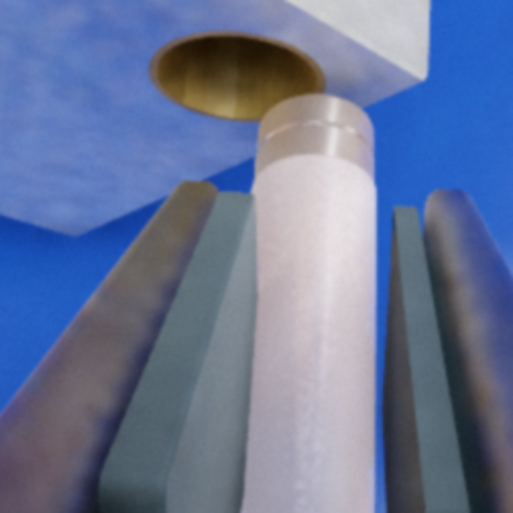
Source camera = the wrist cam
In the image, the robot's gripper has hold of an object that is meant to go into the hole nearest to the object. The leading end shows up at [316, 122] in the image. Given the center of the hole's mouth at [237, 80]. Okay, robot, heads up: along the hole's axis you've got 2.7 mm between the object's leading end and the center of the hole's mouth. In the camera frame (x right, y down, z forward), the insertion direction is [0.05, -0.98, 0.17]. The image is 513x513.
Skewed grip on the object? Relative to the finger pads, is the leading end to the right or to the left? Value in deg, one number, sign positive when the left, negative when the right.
-1
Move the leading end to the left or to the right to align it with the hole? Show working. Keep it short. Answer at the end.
Leading end at [316, 122], hole at [237, 80]
Gap along the axis ≈ 2.7 mm
Pushed straight in, it lands at [317, 99]
Its miss has a component of 81.3 px to the right
Scale that way ≈ 9.75 px/mm
Offset = 81.3 / 9.75 = 8.3 mm
Answer: Left
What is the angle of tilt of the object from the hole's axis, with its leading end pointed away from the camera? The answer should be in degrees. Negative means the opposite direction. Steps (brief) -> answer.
If it were straight, the object would be seen about 63° from end-on
It's seen about 51° from end-on
Its back end leans 63 - 51 = 12° nearer to the camera, so its leading end points further from the camera
Answer: 12
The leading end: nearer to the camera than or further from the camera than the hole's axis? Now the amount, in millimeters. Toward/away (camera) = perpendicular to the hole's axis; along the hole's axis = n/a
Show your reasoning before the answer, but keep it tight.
Leading end at [316, 122], hole at [237, 80]
Gap along the axis ≈ 2.7 mm
Pushed straight in, it lands at [317, 99]
Its miss has a component of 10.8 px further from the camera
Scale that way ≈ 4.83 px/mm
Offset = 10.8 / 4.83 = 2.2 mm
Answer: Further, 2.2 mm
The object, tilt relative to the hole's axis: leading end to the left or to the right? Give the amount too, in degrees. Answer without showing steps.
Right, 1 degree
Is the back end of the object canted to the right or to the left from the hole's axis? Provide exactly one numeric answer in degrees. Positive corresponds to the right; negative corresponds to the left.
-1
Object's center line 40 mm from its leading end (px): [292, 493]
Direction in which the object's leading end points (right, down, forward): [0.04, -0.92, 0.39]
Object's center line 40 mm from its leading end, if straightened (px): [295, 509]
